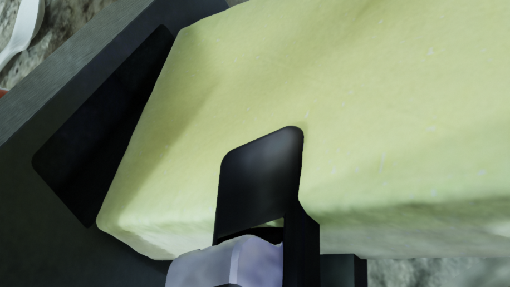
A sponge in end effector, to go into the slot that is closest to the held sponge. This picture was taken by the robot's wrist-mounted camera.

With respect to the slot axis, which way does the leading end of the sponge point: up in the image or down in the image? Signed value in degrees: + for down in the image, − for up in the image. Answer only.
-1
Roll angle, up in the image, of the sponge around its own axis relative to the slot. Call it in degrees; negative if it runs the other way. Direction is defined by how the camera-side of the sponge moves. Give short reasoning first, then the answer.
Across its leading end, its midline runs from [120, 243] to [199, 50]
Matched to the slot, that would run from [94, 221] to [218, 72]
So it's rolled about 17° down in the image
=> -17
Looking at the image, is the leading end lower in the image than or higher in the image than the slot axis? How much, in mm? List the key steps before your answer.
Leading end at [163, 137], slot at [129, 114]
Gap along the axis ≈ 11.8 mm
Pushed straight in, it lands at [138, 144]
Its miss has a component of 31.3 px down in the image
Scale that way ≈ 3.26 px/mm
Offset = 31.3 / 3.26 = 9.6 mm
=> Lower, 9.6 mm
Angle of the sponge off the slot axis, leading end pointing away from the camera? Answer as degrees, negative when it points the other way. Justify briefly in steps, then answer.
If it were straight, the sponge would be seen about 44° from end-on
It's seen about 40° from end-on
Its back end leans 44 - 40 = 4° towards the camera, so its leading end points away from the camera
=> 4
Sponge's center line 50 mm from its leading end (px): [298, 107]
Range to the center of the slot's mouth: 18.6 cm
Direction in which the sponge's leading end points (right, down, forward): [-0.71, 0.16, 0.69]
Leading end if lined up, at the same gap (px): [154, 106]
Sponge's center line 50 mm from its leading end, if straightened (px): [304, 99]
